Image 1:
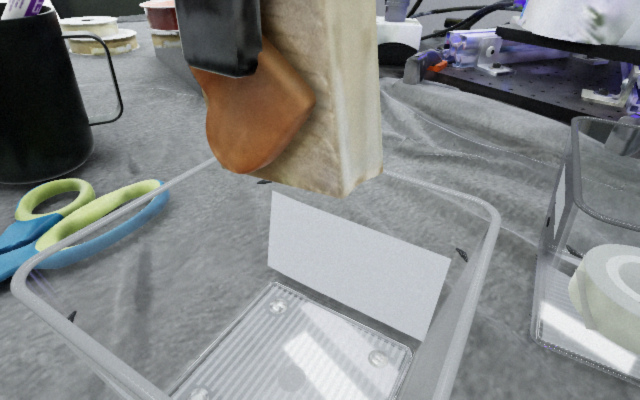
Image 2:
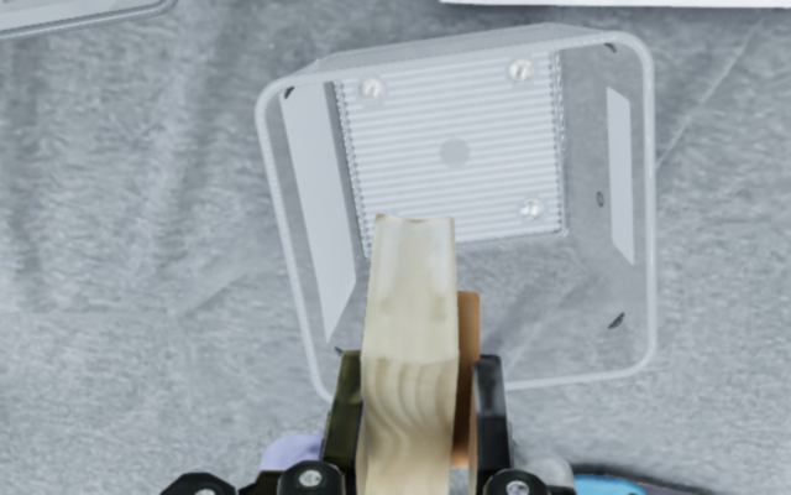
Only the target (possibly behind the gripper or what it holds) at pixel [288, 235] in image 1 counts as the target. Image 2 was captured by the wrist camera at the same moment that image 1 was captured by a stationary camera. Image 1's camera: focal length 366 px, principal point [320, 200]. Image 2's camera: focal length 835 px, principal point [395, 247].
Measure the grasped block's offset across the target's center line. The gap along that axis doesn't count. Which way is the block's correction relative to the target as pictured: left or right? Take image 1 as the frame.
Left
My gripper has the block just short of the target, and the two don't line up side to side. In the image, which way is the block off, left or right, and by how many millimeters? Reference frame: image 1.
Right, 2.5 mm
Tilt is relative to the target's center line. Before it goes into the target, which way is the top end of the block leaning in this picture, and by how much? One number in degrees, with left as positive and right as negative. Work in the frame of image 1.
7.7°
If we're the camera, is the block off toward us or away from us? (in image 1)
away from us
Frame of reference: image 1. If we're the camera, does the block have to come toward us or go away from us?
toward us
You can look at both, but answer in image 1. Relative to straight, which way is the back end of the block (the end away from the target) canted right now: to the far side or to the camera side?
Far side
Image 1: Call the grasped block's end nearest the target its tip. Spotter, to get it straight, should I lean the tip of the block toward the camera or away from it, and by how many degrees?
Away from the camera, 9.4°
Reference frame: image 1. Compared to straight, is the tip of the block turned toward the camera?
Yes
